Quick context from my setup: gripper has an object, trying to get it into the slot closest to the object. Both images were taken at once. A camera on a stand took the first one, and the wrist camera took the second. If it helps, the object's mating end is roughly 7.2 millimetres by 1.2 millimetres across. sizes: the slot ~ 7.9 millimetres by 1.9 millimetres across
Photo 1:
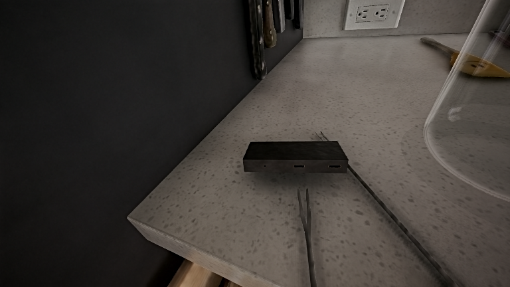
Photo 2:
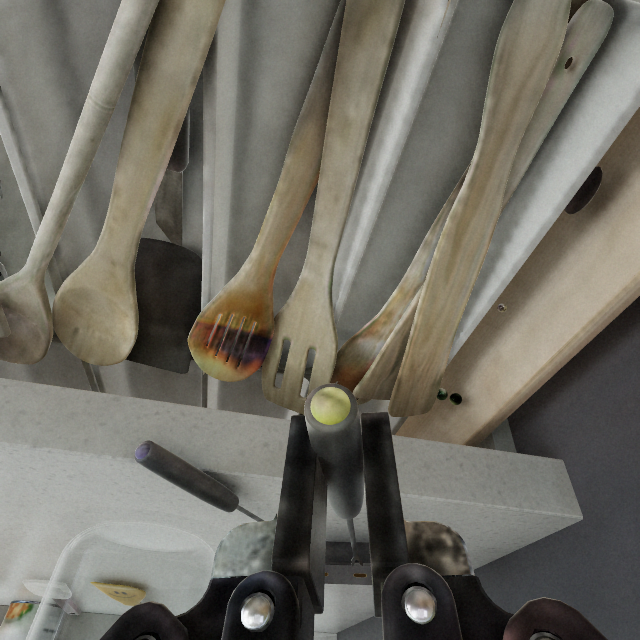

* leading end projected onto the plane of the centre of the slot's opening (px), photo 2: (357, 563)
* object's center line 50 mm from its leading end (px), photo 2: (355, 551)
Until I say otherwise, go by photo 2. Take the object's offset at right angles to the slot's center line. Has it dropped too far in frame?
No
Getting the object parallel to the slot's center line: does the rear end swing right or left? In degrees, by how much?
right, 1°
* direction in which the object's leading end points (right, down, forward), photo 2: [0.09, 0.60, 0.80]
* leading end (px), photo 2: (357, 565)
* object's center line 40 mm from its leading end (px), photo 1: (309, 248)
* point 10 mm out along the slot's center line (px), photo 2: (360, 576)
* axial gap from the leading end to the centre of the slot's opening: 18.2 mm
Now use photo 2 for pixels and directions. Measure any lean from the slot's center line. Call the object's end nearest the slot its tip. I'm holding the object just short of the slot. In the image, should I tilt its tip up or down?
Up
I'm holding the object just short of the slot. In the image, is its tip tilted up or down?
Down
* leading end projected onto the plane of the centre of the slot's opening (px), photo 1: (300, 173)
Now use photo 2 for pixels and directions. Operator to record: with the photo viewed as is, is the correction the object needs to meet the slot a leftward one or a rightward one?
Rightward
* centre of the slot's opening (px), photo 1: (298, 166)
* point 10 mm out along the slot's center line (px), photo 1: (299, 173)
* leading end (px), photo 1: (302, 188)
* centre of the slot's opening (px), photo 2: (360, 575)
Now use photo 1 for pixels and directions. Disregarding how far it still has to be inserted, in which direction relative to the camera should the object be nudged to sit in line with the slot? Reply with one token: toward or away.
toward
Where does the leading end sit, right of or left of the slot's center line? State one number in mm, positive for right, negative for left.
0.9
